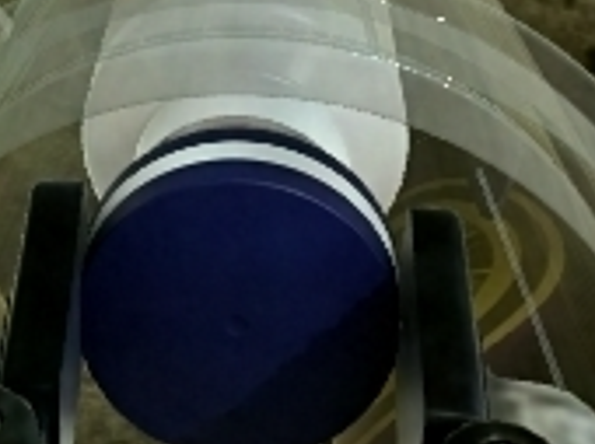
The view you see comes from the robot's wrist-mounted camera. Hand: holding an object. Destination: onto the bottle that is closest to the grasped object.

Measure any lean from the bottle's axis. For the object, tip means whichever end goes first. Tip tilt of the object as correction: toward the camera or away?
As correction, the tip should be tilted 3° toward the camera.
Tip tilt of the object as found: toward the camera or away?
As found, the tip is tilted 3° away from the camera.
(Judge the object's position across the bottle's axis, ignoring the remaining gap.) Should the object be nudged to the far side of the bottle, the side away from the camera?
Yes
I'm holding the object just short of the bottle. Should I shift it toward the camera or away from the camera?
I should shift it away from the camera.
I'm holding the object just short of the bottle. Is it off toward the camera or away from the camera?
It's off toward the camera.
